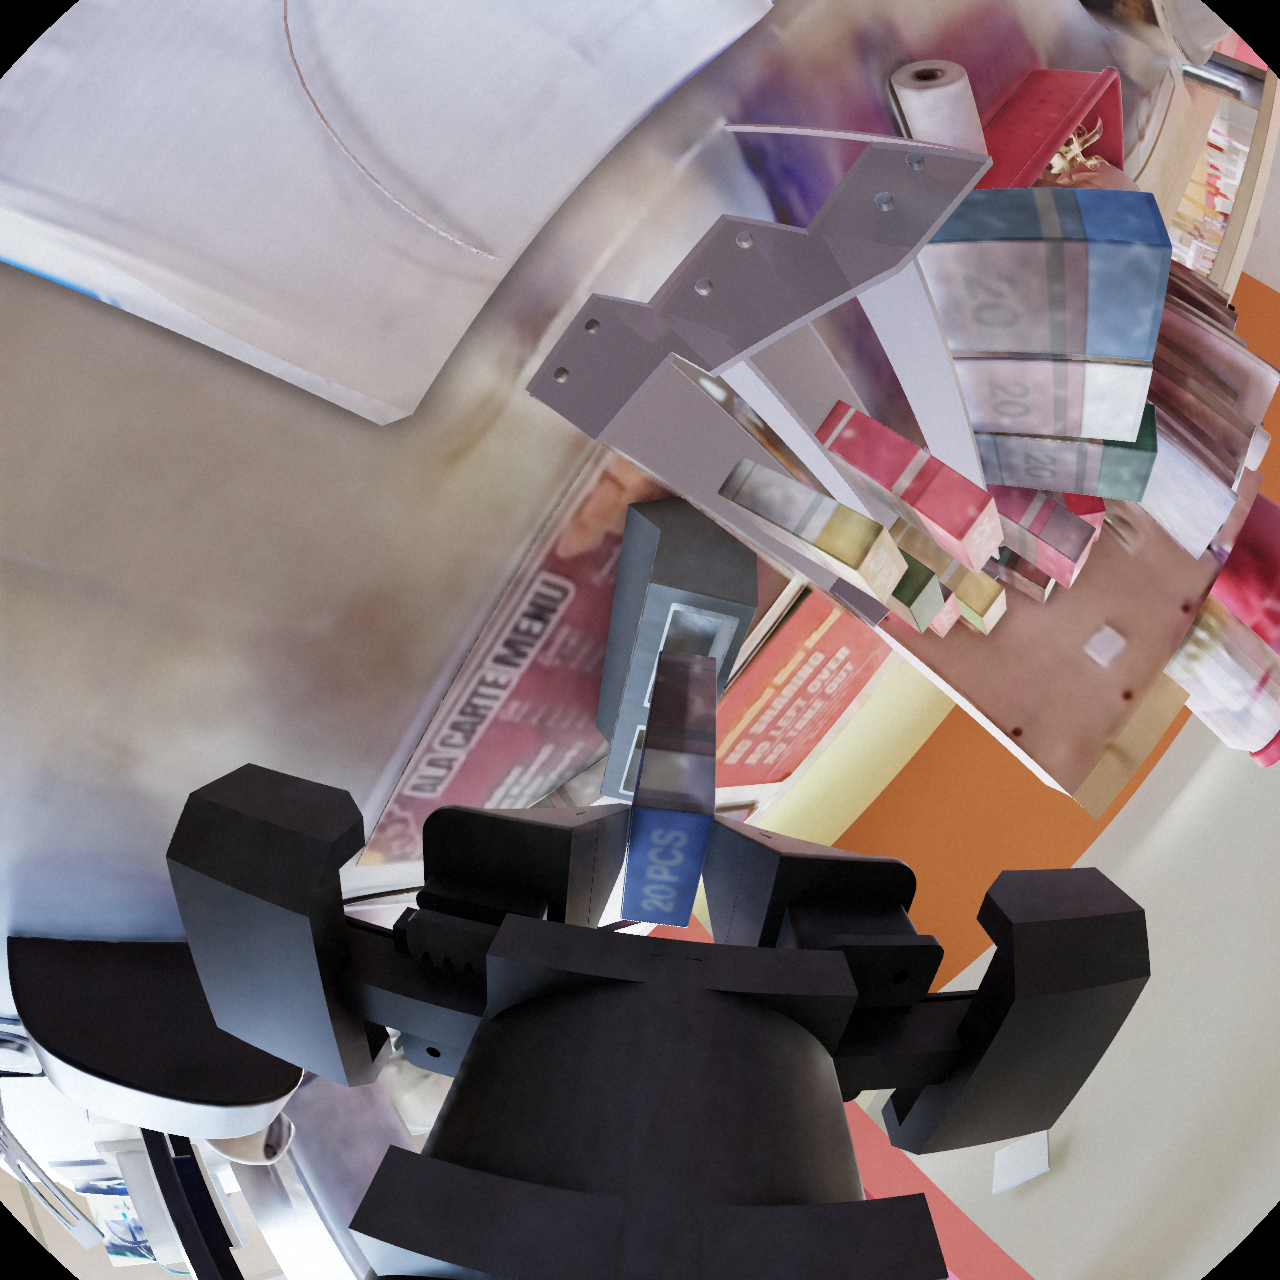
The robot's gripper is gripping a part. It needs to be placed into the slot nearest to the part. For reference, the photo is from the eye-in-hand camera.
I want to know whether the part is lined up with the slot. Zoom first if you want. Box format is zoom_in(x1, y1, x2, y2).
zoom_in(460, 520, 1000, 1060)
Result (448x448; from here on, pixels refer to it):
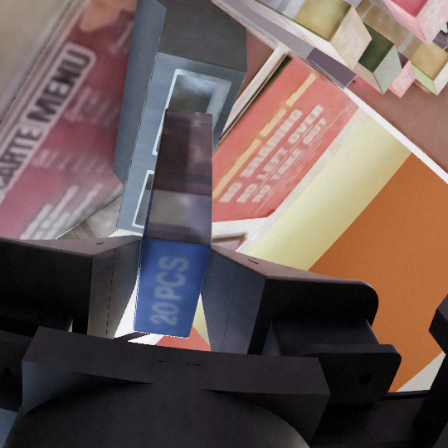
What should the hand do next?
Swing the part's rear end 14 degrees farther from the camera, pivoting on its leading end. Turn it 7 degrees clockwise, as seen from its rear end. Move the part 0.9 mm right and 8.7 mm closer to the camera. Then guide it straight in.
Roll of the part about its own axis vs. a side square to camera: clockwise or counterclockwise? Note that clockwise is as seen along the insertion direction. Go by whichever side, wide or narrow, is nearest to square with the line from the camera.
Clockwise
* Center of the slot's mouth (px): (189, 121)
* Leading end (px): (182, 158)
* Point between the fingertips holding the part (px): (175, 250)
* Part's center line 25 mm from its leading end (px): (179, 190)
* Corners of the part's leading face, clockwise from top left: (165, 107), (213, 113), (197, 203), (154, 198)
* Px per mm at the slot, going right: 2.0
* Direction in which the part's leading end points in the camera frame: [0.11, -0.46, 0.88]
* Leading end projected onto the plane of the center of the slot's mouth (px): (185, 132)
